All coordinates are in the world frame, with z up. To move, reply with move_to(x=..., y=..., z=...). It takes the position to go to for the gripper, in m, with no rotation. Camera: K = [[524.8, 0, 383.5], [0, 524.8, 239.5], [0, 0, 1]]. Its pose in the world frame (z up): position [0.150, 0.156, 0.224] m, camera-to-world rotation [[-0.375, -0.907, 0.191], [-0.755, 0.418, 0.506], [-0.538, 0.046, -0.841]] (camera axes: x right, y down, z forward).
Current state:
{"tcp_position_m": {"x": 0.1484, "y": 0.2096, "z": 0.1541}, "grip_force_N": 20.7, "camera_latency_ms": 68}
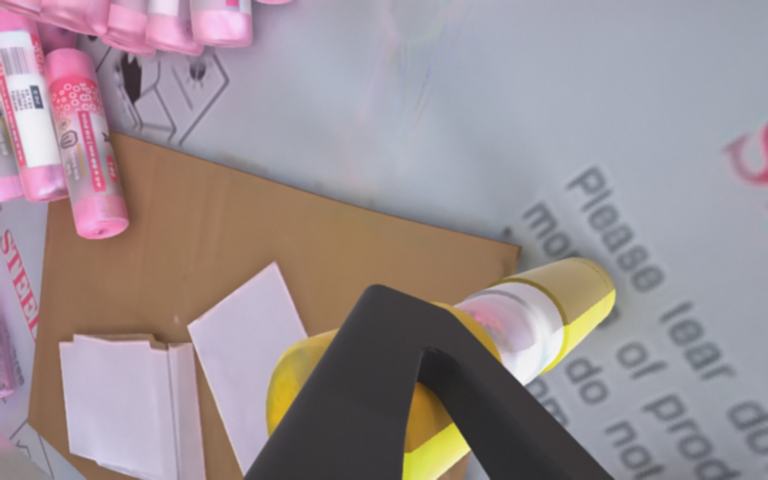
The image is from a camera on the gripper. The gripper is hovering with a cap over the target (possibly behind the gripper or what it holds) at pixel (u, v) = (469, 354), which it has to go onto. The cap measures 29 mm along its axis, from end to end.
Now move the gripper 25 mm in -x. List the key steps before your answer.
Now at {"x": 0.1484, "y": 0.2096, "z": 0.1541}
Move by {"x": -0.0250, "y": 0.0000, "z": 0.0000}
x: 0.1484 - 0.0250 = 0.1234
y: 0.2096 + 0.0000 = 0.2096
z: 0.1541 + 0.0000 = 0.1541
So: move_to(x=0.1234, y=0.2096, z=0.1541)

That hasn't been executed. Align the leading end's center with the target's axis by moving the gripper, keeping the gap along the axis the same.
move_to(x=0.1486, y=0.2096, z=0.1541)
